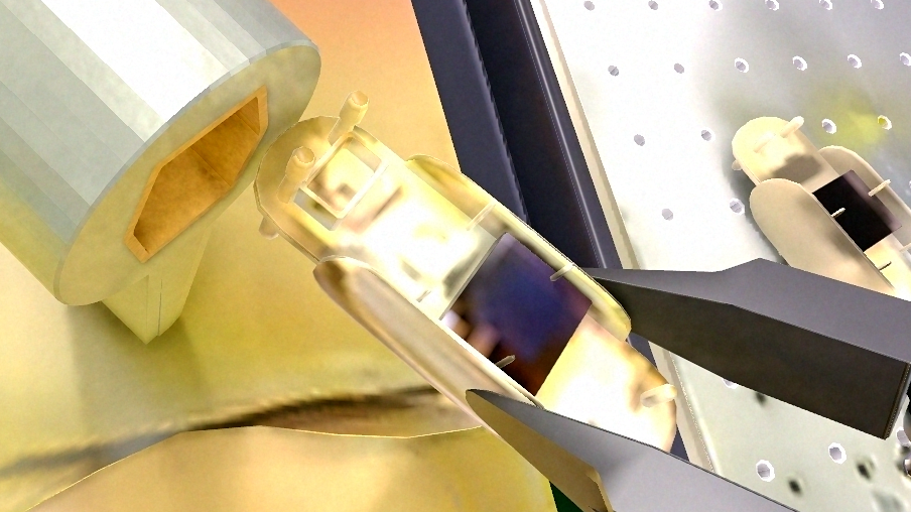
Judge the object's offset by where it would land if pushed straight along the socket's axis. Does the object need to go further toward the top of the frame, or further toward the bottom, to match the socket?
Further toward the bottom
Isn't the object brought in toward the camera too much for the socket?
No
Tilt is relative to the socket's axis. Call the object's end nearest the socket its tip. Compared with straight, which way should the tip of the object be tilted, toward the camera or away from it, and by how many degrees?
Away from the camera, 4°
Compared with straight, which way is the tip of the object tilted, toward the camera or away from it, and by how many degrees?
Toward the camera, 4°
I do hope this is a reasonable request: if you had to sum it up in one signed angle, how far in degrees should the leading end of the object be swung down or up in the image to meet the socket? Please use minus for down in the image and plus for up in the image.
+5°
